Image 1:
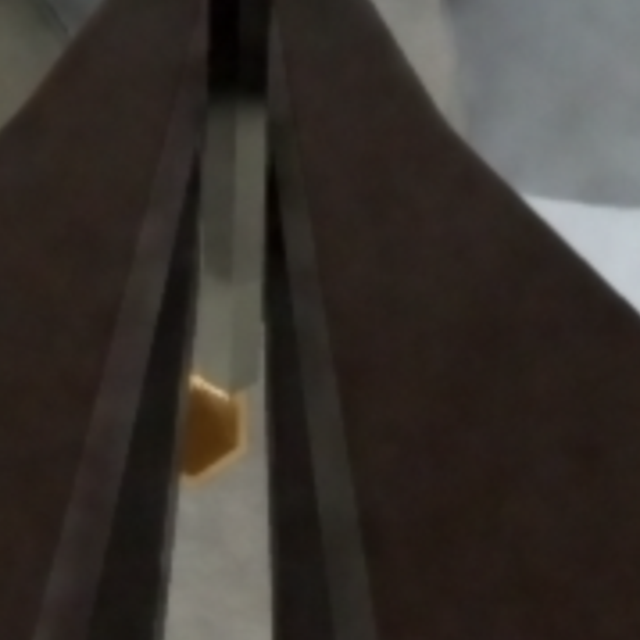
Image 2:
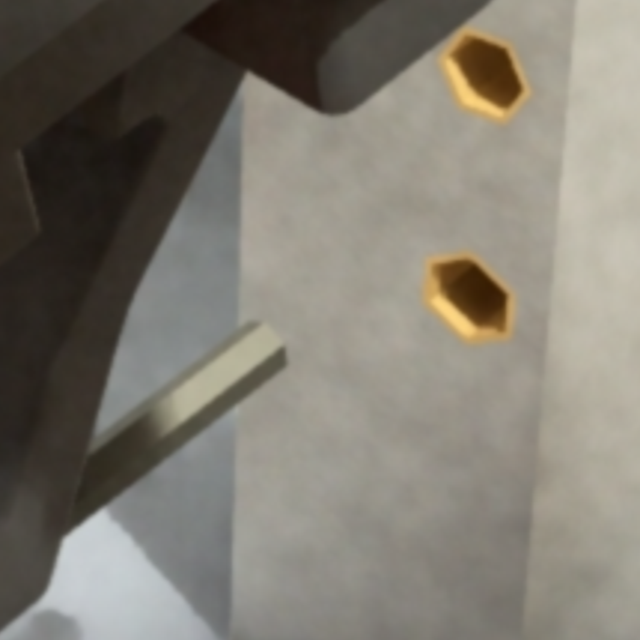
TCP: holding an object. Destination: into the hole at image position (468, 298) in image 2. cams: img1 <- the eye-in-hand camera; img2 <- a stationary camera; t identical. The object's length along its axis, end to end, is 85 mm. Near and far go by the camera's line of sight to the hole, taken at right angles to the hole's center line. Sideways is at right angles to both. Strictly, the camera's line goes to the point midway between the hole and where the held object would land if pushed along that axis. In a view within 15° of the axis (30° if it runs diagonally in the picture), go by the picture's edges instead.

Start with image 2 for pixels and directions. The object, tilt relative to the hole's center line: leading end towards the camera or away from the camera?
Towards
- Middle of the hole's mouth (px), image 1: (193, 425)
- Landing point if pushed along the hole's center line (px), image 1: (277, 468)
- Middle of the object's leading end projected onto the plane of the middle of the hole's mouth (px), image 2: (401, 233)
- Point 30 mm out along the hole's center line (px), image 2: (288, 454)
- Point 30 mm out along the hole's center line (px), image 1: (117, 276)
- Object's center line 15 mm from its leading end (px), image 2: (146, 433)
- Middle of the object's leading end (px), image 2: (268, 343)
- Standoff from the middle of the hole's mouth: 22.0 mm
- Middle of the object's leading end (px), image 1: (230, 365)
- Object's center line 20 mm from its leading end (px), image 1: (238, 197)

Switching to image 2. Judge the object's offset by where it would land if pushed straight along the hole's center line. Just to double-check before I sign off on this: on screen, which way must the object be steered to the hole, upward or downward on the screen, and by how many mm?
Downward, 8.8 mm

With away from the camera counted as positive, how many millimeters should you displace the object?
-1.3 mm

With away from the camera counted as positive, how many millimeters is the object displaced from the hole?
1.3 mm
